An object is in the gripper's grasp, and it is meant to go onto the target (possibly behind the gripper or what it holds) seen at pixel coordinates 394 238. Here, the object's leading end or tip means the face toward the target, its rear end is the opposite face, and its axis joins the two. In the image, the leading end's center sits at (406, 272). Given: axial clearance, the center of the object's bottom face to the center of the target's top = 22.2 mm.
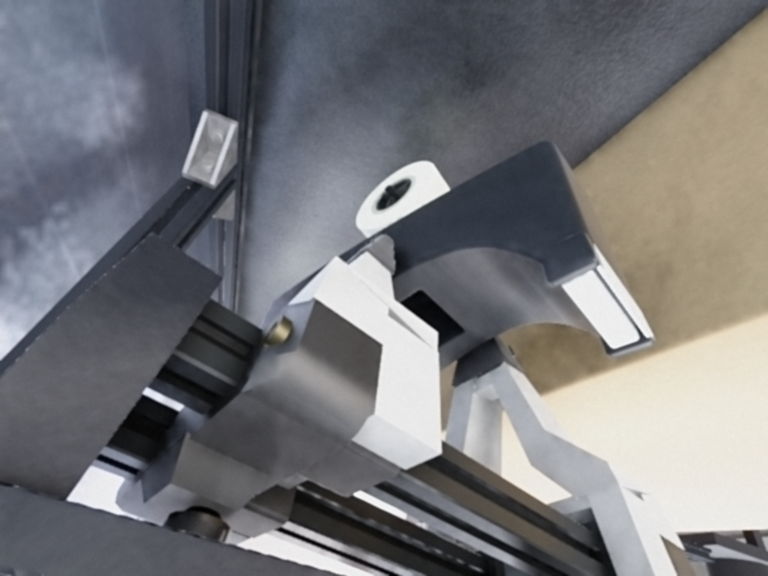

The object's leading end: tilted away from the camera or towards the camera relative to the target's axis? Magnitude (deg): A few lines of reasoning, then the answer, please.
Leading end at (406, 272)
10 mm back along its center line: (404, 287)
If it were straight, that would be at (402, 288)
The difference has a component of 1.8 px towards the camera
At about 1.51 px/mm, that's 1.8 / 1.51 = 1.2 mm
Its rear end leans asin(1.2 / 10) = 7° that way, so its leading end points away from the camera
Final answer: away, 7°
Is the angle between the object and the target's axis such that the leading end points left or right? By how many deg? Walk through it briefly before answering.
Leading end at (406, 272)
10 mm back along its center line: (404, 287)
If it were straight, that would be at (402, 288)
The difference has a component of 1.0 px right
At about 2.3 px/mm, that's 1.0 / 2.3 = 0.4 mm
Its rear end leans asin(0.4 / 10) = 2° that way, so its leading end points left
Final answer: left, 2°
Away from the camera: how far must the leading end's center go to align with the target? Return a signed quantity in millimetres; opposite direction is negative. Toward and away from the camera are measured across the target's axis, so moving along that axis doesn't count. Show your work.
Leading end at (406, 272), target at (394, 238)
Gap along the axis ≈ 22.2 mm
Pushed straight on, it lands at (413, 239)
Its miss has a component of 3.3 px towards the camera
Scale that way ≈ 1.52 px/mm
Offset = 3.3 / 1.52 = 2.2 mm
Final answer: 2.2
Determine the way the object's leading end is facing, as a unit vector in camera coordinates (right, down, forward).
[0.14, -0.67, 0.73]
